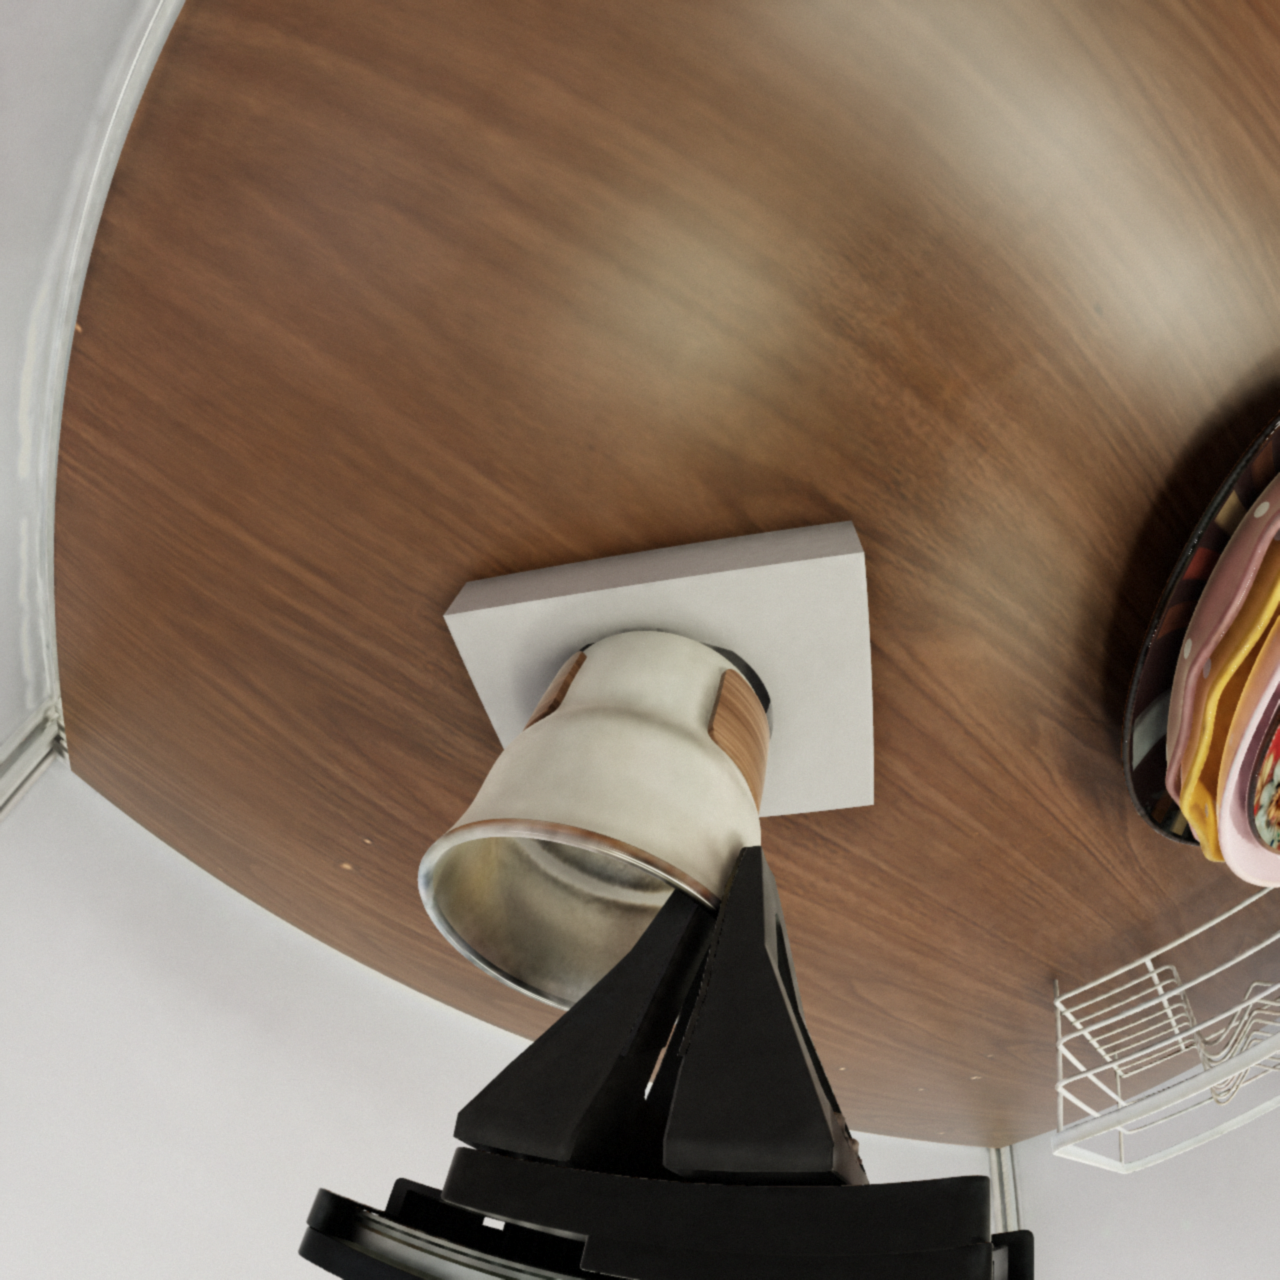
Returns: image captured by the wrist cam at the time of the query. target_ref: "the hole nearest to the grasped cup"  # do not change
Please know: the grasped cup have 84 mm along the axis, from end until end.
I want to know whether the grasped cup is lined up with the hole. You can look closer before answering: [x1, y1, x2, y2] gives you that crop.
[410, 550, 1040, 1180]
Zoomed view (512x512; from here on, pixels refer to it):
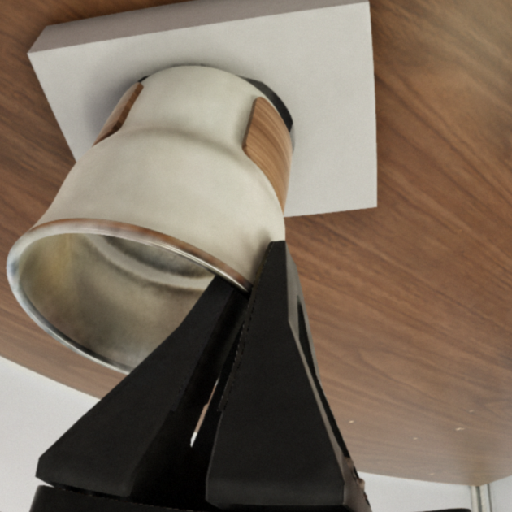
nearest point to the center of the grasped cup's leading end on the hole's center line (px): (202, 146)
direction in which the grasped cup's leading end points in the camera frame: [0.24, -0.52, 0.82]
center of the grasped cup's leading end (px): (203, 136)
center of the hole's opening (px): (203, 140)
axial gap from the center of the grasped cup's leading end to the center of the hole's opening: 3.8 mm
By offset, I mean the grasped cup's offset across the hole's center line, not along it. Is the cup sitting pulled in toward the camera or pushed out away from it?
Pulled in toward the camera, 4.8 mm.
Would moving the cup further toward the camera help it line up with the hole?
No
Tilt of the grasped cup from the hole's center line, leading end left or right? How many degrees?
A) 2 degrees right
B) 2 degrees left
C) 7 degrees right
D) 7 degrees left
C
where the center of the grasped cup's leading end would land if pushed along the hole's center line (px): (204, 130)
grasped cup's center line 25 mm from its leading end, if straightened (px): (196, 183)
